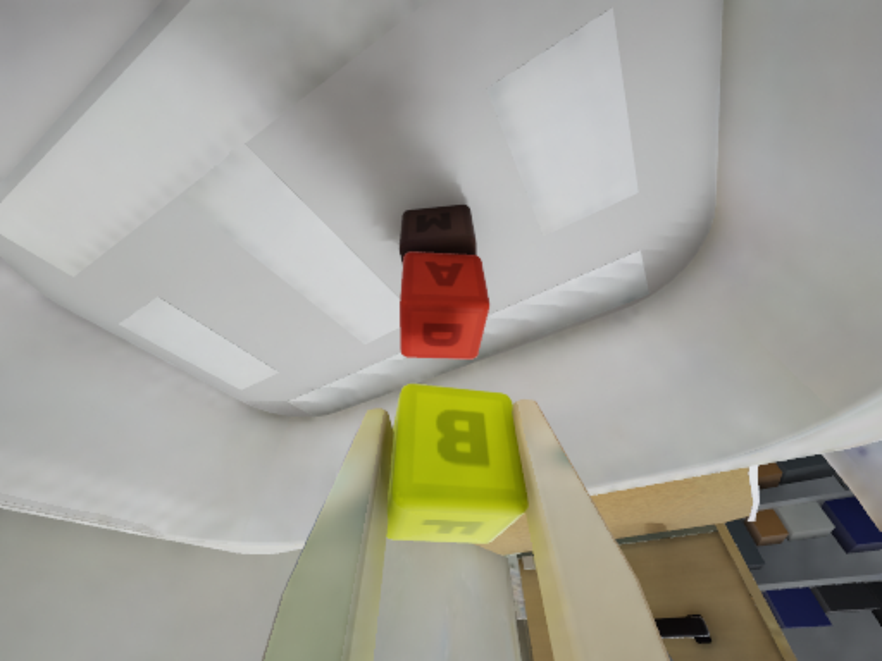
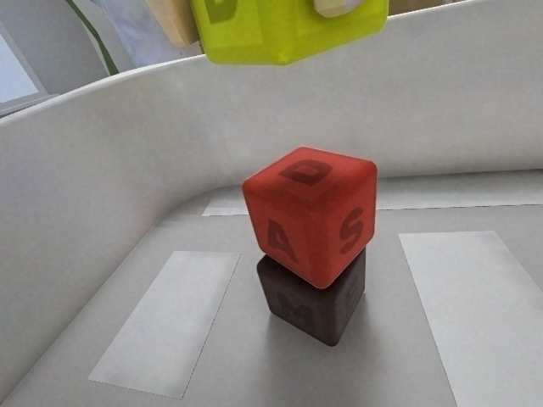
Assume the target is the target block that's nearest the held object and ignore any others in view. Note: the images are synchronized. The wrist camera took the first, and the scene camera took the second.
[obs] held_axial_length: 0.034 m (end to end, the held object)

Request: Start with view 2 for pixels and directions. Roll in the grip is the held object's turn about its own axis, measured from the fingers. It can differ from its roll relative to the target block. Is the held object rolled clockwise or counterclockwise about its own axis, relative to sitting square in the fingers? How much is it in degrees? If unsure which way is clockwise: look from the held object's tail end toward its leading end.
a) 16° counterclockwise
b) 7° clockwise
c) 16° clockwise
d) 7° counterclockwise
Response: c
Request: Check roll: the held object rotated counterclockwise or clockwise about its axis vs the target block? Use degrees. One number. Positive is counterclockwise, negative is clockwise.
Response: -6
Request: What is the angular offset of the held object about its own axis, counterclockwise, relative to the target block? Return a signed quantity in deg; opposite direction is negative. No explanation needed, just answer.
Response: -6
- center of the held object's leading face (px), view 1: (447, 413)
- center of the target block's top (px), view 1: (442, 335)
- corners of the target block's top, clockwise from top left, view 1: (402, 303), (489, 307), (475, 361), (402, 359)
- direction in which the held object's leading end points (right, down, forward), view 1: [-0.01, -0.72, 0.70]
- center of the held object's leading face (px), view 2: (291, 51)
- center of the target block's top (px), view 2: (306, 170)
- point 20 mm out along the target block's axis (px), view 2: (298, 109)
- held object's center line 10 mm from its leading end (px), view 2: (285, 2)
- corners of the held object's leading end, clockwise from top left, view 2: (208, 67), (296, 40), (388, 32), (283, 69)
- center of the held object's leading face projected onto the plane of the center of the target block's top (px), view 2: (306, 168)
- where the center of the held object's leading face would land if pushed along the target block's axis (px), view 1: (443, 336)
